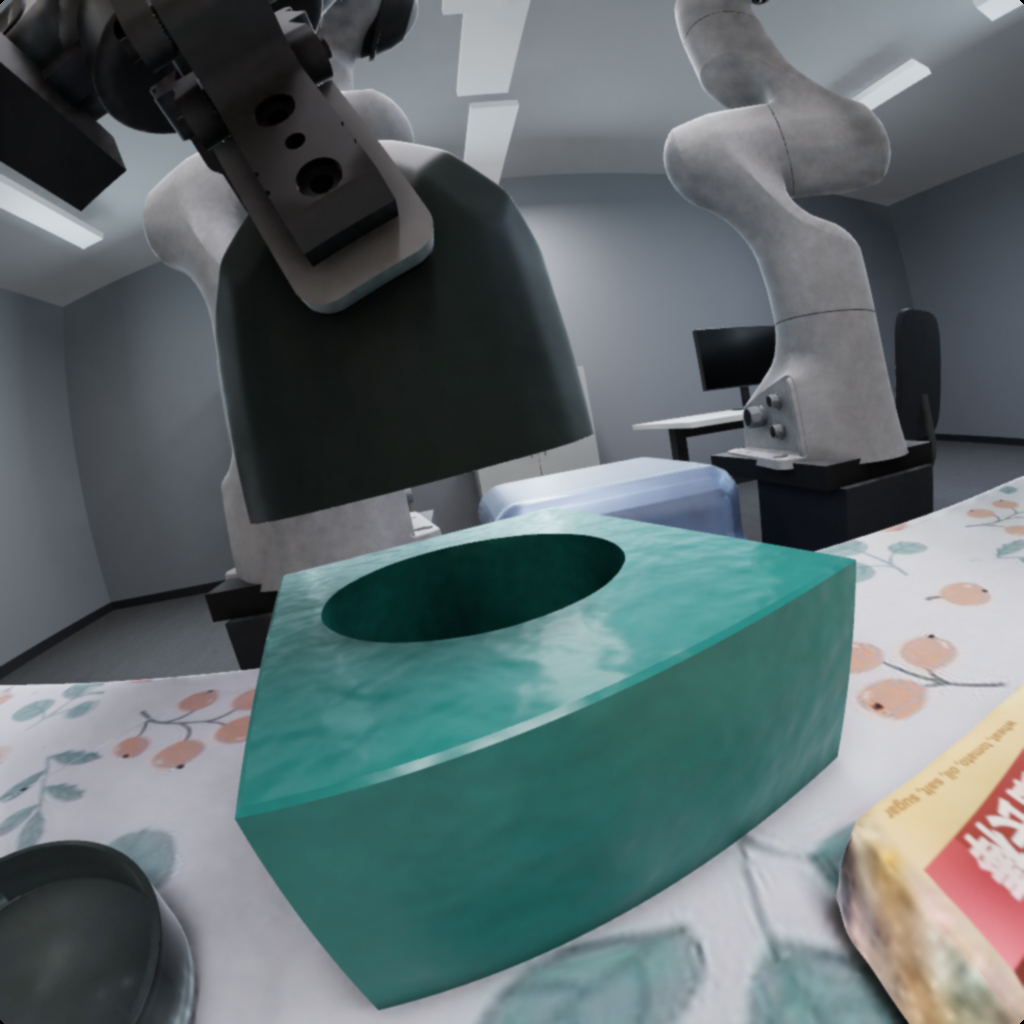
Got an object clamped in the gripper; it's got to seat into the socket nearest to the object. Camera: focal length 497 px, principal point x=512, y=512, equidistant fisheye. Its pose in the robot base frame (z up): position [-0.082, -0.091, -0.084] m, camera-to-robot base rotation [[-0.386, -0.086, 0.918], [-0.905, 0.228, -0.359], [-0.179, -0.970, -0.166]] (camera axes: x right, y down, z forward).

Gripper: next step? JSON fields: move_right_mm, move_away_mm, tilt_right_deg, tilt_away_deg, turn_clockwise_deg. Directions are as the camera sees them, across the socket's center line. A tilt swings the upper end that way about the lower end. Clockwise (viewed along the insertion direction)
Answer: {"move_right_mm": 6.7, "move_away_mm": 17.7, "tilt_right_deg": 3, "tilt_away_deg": -1, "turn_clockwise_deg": 0}

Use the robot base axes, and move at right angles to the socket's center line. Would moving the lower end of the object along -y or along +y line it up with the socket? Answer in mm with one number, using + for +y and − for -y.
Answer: -11

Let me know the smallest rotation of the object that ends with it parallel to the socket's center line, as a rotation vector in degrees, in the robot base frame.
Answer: [3, -1, 0]

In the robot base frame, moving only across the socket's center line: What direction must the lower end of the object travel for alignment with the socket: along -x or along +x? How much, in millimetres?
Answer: +x, 16 mm

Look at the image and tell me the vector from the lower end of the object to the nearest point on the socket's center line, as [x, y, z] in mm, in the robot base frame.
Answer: [15.6, -10.7, 0.0]
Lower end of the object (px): x=421, y=473
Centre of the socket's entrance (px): x=470, y=575
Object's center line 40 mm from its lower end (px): x=380, y=301
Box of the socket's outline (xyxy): [321, 533, 623, 642]
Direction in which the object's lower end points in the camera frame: [0.23, 0.96, 0.16]
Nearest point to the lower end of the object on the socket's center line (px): x=448, y=463
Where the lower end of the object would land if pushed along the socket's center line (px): x=448, y=601
